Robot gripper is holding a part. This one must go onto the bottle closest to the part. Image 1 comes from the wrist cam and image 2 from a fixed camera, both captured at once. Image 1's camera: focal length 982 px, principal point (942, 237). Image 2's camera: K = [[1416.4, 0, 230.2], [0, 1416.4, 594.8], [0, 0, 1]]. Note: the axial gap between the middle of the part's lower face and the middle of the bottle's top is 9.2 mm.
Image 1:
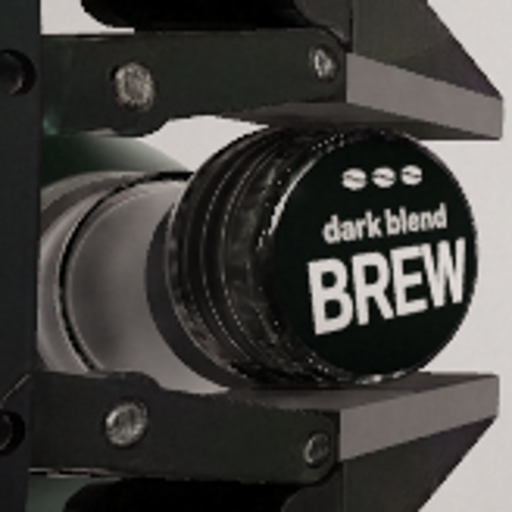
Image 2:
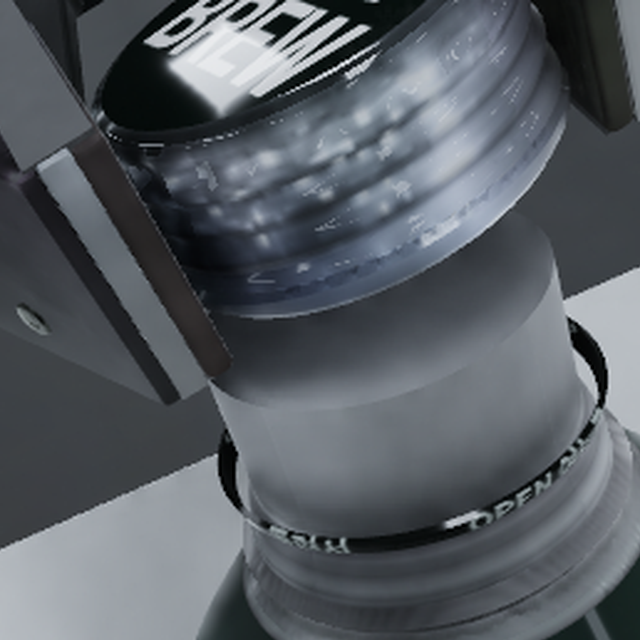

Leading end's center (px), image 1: (293, 255)
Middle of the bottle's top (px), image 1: (262, 282)
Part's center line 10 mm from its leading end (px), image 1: (345, 255)
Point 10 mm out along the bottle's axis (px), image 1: (312, 274)
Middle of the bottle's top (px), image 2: (370, 297)
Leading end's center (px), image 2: (365, 188)
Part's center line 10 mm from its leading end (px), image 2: (320, 90)
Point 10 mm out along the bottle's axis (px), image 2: (341, 201)
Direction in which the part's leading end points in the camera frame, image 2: [0.44, 0.66, 0.61]
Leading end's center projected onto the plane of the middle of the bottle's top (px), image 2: (389, 276)
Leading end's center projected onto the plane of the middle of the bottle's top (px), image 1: (247, 264)
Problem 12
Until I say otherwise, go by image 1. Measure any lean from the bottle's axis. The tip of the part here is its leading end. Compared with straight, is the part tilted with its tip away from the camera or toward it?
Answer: It's tilted with its tip away from the camera.
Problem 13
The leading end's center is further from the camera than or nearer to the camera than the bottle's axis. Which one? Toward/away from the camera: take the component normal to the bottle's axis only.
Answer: Nearer
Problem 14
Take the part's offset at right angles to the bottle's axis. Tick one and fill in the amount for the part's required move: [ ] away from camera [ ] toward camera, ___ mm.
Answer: Away from camera, 2 mm
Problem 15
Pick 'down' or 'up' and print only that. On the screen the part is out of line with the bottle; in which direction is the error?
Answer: up
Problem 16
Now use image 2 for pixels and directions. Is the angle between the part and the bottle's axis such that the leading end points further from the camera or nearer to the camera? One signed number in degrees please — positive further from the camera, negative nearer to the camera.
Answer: +1
